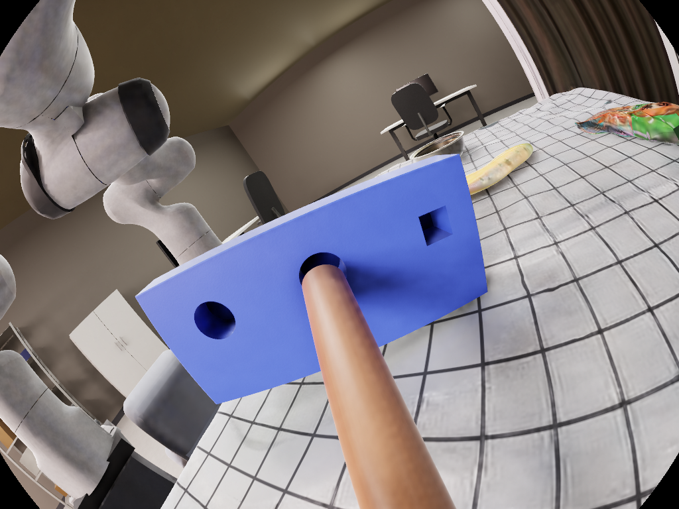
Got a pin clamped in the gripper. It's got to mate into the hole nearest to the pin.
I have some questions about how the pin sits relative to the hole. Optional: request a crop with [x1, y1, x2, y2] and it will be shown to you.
[230, 200, 430, 400]
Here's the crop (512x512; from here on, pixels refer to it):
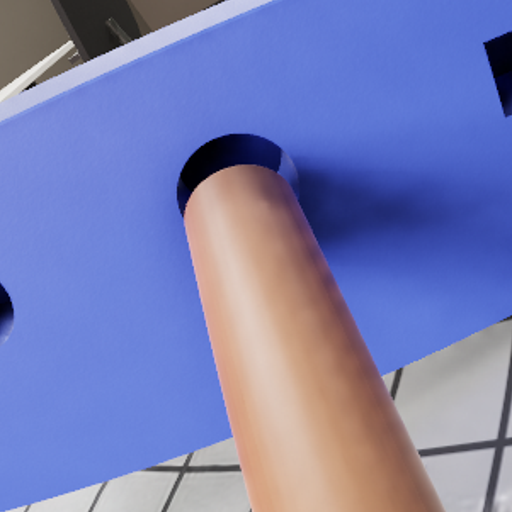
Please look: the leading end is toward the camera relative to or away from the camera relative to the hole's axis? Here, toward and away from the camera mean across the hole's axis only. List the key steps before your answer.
Leading end at (240,211), hole at (238,192)
Gap along the axis ≈ 2.5 mm
Pushed straight in, it lands at (238,207)
Its miss has a component of 14.5 px away from the camera
Scale that way ≈ 4.0 px/mm
Offset = 14.5 / 4.0 = 3.6 mm
Answer: away
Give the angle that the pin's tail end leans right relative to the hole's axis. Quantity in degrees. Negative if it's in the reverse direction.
2
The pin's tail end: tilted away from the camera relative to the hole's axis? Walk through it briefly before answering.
If it were straight, the pin would be seen about 24° from end-on
It's seen about 35° from end-on
Its tail end leans 35 - 24 = 11° away from the camera, so its leading end points toward the camera
Answer: yes
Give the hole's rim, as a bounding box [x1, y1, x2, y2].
[177, 133, 299, 247]
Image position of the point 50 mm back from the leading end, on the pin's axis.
(295,369)
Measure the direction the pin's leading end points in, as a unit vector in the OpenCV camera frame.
[-0.23, -0.46, 0.86]
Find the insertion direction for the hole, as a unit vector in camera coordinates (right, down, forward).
[-0.15, -0.29, 0.94]
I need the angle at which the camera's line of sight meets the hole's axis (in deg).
22 degrees
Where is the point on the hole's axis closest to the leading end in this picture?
(239,196)
